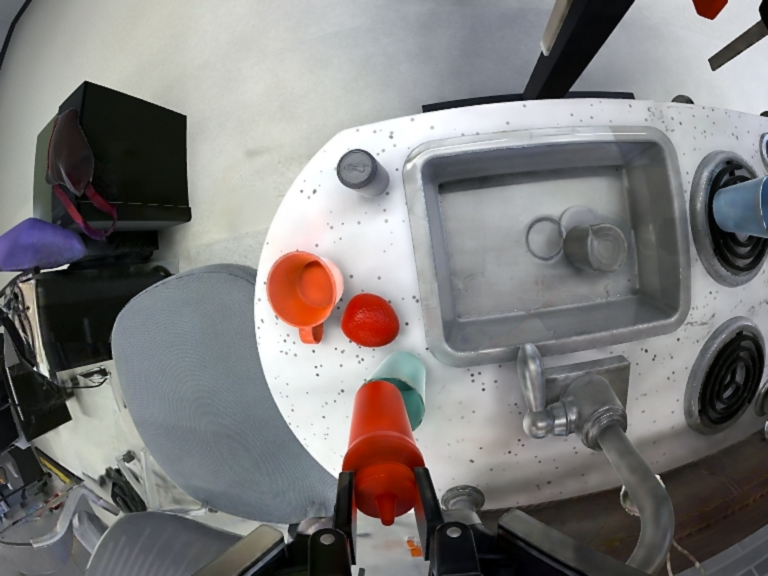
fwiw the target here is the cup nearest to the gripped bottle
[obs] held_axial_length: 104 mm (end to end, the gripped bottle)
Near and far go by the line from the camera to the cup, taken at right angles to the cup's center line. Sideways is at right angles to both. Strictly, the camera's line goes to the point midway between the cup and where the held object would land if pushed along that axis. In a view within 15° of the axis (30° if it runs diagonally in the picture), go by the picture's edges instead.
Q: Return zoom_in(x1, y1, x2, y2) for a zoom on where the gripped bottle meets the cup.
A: zoom_in(270, 300, 510, 540)
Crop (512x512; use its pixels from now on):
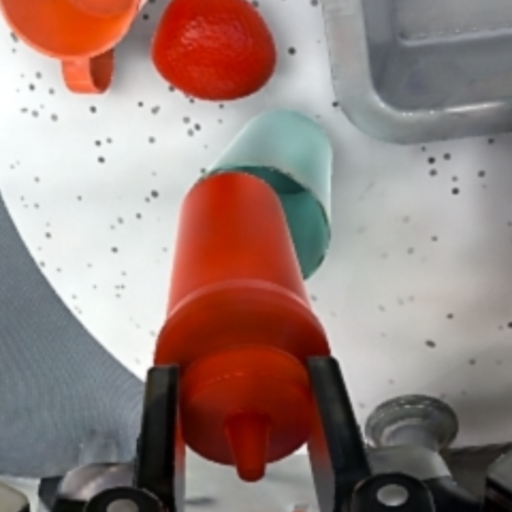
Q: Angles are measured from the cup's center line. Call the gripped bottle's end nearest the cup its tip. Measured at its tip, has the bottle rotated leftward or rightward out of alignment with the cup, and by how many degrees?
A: Leftward, 13°
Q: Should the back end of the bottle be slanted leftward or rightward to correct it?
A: It should be slanted leftward.
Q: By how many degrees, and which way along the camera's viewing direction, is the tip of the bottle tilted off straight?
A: 5° away from the camera
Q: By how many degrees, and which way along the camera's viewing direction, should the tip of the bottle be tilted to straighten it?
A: 5° toward the camera
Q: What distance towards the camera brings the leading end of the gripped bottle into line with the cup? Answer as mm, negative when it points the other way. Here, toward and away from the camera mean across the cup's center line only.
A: -7
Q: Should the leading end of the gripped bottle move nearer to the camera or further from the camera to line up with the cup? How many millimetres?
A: Further, 7 mm
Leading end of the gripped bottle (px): (231, 216)
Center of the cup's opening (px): (253, 231)
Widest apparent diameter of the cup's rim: 144 px
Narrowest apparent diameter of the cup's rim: 122 px
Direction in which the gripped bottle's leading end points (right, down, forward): [-0.05, -0.14, 0.99]
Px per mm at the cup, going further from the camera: 2.7
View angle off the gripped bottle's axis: 27°
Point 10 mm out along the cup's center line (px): (247, 247)
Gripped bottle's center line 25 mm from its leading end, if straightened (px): (211, 257)
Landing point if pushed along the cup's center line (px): (237, 203)
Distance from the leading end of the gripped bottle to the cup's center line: 11 mm
